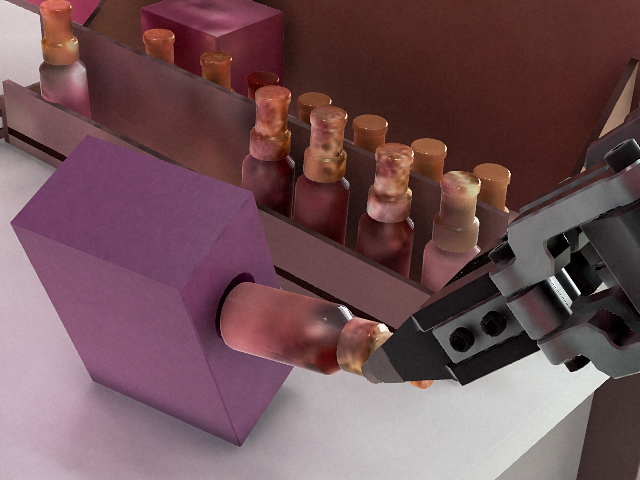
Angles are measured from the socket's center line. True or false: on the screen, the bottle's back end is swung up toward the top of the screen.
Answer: True

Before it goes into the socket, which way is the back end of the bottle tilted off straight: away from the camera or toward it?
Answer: The back end is tilted 5° toward the camera.

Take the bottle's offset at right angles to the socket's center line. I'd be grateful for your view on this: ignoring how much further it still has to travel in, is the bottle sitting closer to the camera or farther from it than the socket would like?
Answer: closer

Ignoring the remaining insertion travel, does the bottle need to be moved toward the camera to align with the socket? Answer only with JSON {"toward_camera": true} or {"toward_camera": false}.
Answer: {"toward_camera": false}

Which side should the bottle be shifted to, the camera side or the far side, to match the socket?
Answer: The far side, 4.9 mm.

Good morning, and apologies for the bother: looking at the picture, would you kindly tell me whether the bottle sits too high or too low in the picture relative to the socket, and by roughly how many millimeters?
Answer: Too low, by 1.9 mm

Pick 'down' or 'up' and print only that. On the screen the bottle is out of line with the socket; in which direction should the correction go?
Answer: up

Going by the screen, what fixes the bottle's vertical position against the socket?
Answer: Bring it higher
